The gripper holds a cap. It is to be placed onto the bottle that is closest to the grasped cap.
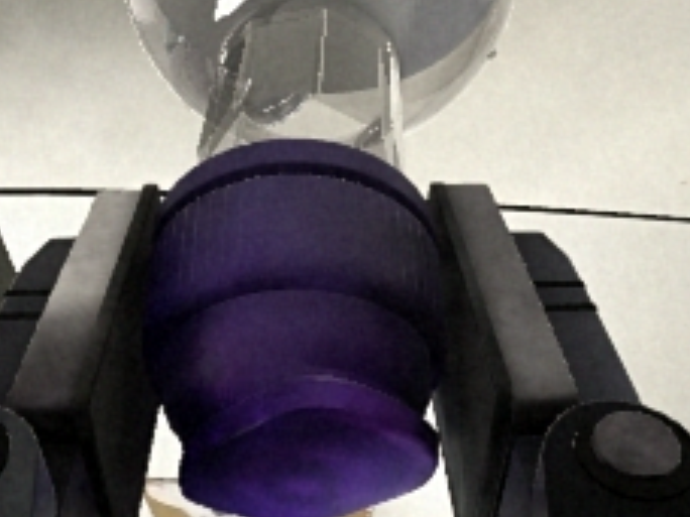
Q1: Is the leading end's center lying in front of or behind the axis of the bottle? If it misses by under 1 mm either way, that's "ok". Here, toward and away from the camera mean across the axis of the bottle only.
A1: In front
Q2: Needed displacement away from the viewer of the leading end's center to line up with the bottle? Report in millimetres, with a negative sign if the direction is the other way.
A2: 3
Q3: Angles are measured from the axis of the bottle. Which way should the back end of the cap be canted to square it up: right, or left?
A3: It should be canted left.
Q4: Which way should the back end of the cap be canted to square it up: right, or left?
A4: It should be canted left.
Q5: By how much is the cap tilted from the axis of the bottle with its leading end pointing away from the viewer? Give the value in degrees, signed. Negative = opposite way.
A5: 1
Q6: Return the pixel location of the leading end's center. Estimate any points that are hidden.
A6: (294, 248)
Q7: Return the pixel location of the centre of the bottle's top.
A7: (301, 175)
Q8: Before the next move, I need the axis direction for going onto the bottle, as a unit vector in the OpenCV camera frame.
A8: [0.04, -0.78, 0.62]
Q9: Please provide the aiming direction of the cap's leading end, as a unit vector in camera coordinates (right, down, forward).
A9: [-0.03, -0.78, 0.63]
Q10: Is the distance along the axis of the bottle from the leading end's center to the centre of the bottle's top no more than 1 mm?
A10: No
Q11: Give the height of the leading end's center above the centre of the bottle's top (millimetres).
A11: 15 mm
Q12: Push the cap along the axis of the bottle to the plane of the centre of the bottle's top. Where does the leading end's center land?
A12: (302, 159)
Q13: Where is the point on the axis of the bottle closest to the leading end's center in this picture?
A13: (294, 263)
